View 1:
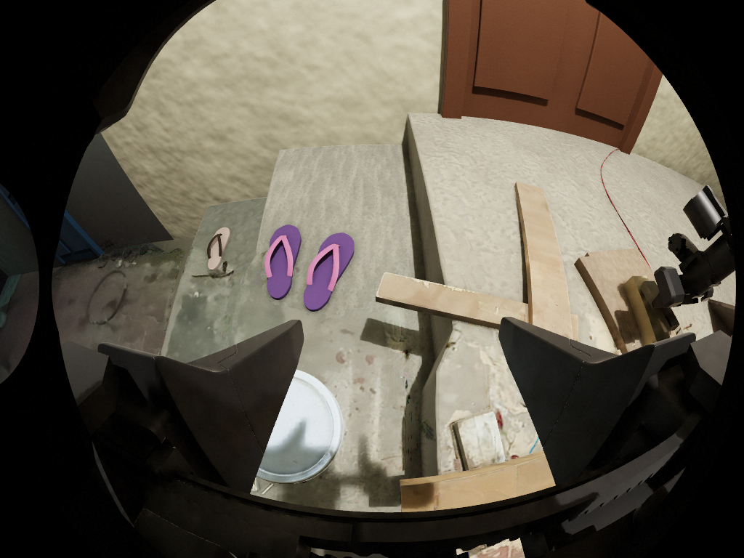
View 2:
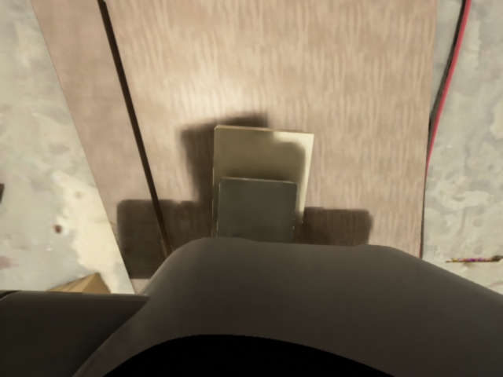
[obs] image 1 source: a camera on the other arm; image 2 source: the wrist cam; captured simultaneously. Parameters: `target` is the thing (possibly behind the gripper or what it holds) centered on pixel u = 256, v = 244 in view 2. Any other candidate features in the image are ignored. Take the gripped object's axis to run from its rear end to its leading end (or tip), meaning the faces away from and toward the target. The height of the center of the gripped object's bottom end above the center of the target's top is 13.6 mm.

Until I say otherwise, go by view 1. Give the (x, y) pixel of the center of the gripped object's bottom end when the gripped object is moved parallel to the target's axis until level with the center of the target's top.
x=653, y=311
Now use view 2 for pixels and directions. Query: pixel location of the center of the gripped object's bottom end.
x=249, y=266
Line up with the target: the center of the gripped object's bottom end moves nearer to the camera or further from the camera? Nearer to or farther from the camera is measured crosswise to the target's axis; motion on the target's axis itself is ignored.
nearer
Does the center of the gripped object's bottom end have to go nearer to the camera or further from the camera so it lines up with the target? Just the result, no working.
nearer
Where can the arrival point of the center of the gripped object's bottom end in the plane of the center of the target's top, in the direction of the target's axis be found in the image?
x=247, y=254
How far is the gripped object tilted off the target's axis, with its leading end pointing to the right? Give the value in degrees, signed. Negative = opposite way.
-2
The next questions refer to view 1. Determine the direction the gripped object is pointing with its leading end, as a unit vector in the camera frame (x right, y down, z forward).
[0.07, 0.70, 0.71]
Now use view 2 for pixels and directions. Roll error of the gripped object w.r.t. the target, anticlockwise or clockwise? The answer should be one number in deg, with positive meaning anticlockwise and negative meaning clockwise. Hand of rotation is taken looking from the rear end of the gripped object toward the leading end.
-1
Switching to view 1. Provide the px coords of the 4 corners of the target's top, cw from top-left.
x=631, y=275, x=646, y=275, x=671, y=341, x=657, y=345
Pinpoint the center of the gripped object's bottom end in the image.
x=657, y=308
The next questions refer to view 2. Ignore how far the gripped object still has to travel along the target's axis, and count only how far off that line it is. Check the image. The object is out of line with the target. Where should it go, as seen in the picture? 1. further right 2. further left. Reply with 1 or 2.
1
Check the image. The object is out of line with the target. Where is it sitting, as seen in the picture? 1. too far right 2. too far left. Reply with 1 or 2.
2
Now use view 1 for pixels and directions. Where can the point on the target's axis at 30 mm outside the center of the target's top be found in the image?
x=662, y=300
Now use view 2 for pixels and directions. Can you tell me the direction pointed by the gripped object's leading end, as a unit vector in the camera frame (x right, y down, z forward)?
[-0.09, -0.10, 0.99]
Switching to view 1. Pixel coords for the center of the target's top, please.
x=653, y=307
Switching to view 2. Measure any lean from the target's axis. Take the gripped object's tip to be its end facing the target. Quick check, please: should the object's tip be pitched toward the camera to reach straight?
Yes
